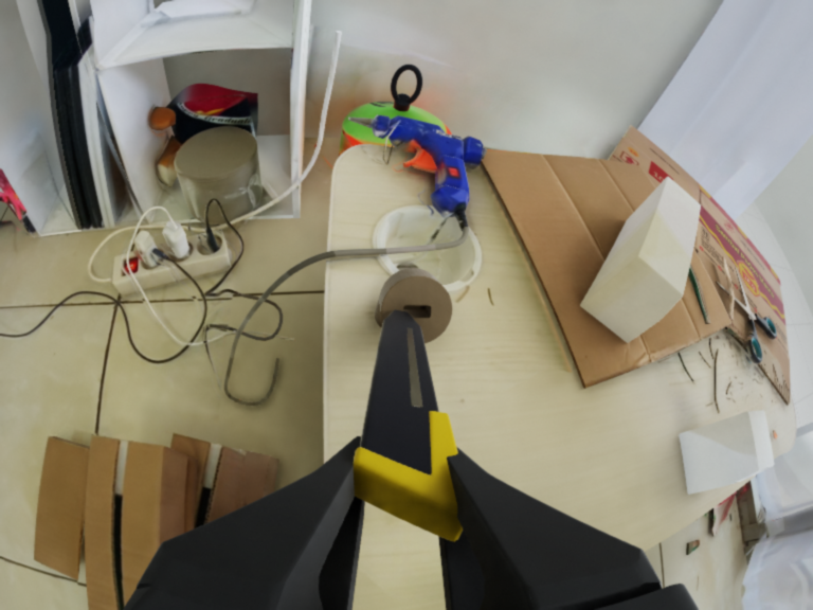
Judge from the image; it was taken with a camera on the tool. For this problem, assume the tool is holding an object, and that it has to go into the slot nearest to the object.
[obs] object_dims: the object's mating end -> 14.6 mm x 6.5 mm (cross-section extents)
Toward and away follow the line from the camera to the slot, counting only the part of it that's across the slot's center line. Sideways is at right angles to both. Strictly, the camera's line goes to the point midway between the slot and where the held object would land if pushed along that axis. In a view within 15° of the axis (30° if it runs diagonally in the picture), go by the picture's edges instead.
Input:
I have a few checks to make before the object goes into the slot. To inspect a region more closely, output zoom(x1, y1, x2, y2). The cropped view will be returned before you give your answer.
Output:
zoom(340, 280, 450, 390)
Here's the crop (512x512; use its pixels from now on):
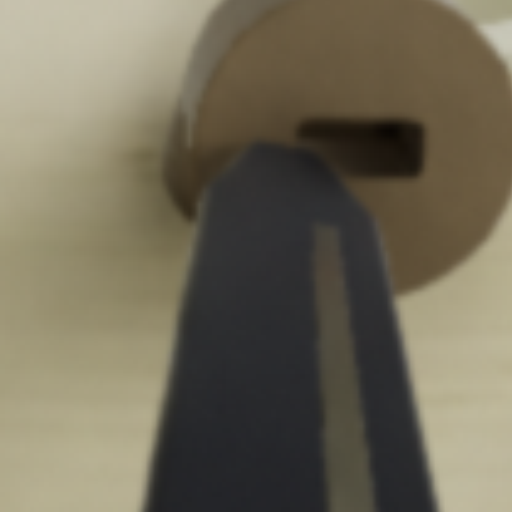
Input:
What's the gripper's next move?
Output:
Tilt the object's tail end 6 deg right, pivoting on its leading end. Twist it 10 deg counterclockwise, as seen from its tail end. Move the object 8.6 mm right and 3.5 mm away from the camera. Then push it straight in.
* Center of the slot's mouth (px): (360, 149)
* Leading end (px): (284, 155)
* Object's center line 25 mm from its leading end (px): (284, 234)
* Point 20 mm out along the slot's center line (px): (386, 204)
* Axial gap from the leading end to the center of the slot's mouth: 2.1 mm
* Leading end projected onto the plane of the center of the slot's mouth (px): (282, 150)
